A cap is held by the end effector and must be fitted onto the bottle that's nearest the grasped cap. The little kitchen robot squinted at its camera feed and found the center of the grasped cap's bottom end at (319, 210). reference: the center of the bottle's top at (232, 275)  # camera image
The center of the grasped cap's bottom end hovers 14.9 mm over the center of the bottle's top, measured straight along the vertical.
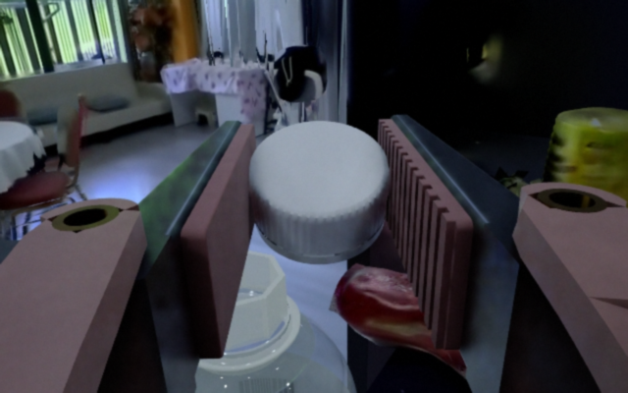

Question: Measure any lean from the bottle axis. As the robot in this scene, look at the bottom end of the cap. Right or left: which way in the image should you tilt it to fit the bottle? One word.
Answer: left
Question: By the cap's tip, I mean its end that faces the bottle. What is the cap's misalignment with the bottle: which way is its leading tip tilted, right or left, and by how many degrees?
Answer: Right, 2 degrees
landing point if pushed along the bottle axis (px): (321, 264)
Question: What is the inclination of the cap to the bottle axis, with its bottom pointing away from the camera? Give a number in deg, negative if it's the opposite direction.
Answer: 23
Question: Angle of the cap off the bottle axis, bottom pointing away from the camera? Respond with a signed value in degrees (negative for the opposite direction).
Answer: 23
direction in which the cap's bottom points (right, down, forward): [0.02, 0.67, 0.74]
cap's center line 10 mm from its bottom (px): (318, 179)
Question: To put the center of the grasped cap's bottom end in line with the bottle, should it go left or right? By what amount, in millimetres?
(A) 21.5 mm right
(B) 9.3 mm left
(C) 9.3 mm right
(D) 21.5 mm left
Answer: D
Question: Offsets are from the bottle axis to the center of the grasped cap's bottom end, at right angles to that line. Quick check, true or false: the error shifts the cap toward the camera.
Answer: False
